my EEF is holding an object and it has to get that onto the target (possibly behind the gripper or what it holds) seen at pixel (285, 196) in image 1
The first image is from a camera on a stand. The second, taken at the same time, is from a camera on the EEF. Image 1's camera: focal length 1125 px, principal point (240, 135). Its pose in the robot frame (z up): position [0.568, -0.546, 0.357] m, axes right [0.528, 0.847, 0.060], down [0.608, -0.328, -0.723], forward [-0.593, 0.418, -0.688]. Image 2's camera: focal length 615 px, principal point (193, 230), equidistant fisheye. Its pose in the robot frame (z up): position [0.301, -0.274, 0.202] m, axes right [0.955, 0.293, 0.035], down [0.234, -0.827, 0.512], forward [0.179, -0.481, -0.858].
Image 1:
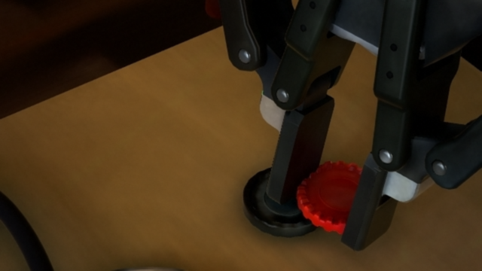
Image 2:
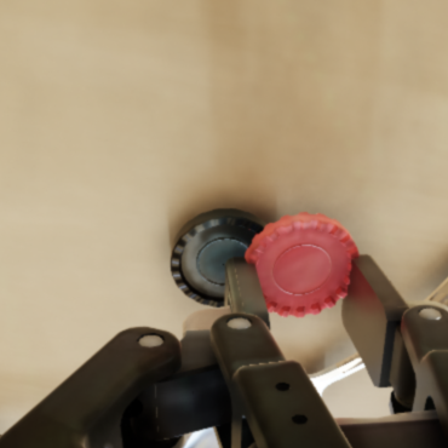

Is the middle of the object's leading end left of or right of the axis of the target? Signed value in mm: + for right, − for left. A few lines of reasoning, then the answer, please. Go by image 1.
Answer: Leading end at (340, 201), target at (285, 196)
Gap along the axis ≈ 7.5 mm
Pushed straight on, it lands at (337, 215)
Its miss has a component of 54.1 px right
Scale that way ≈ 2.73 px/mm
Offset = 54.1 / 2.73 = 19.8 mm
Final answer: +19.8
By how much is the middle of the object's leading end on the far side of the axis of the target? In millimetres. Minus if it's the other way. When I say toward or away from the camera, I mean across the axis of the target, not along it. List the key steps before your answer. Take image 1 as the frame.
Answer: Image 1: leading end at (340, 201), target at (285, 196)
Image 2: leading end at (300, 261), target at (225, 265)
Let g be the gap along the axis, d the offset away from image 1's camera, and s the offset to the right in image 1
s ≈ 19.9 mm
In image 1 it looks 0.5 mm out along the axis: 0.69 g + 0.72 d - 0.02 s = 0.5
In image 2 it looks 2.0 mm out along the axis: 0.57 g - 0.75 d - 0.33 s = 2.0
Solving: g = 7.4 mm, d = -5.8 mm
Final answer: -5.8
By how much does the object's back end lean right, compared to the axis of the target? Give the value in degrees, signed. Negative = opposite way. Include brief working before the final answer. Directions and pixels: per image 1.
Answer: Leading end at (340, 201)
10 mm back along its center line: (343, 182)
If it were straight, that would be at (343, 182)
The difference has a component of 0.3 px right
At about 2.83 px/mm, that's 0.3 / 2.83 = 0.1 mm
Its back end leans asin(0.1 / 10) = 1° that way, so its leading end points left
Final answer: +1
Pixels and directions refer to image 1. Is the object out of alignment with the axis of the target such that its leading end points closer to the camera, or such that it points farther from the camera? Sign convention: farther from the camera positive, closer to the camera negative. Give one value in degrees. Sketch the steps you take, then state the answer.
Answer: Leading end at (340, 201)
10 mm back along its center line: (343, 182)
If it were straight, that would be at (343, 182)
The difference has a component of 0.0 px closer to the camera
At about 2.0 px/mm, that's 0.0 / 2.0 = 0.0 mm
Its back end leans asin(0.0 / 10) = 0° that way
Final answer: 0
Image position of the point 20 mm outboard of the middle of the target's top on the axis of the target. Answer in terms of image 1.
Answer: (290, 157)
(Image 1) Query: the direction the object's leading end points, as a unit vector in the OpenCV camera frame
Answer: [-0.07, 0.72, 0.69]
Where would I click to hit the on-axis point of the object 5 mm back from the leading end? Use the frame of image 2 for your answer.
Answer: (303, 271)
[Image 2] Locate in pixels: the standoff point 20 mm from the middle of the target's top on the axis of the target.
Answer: (231, 307)
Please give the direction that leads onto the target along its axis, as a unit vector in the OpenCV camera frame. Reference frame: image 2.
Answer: [-0.04, -0.51, 0.86]
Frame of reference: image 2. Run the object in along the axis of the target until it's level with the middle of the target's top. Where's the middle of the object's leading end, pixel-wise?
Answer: (295, 247)
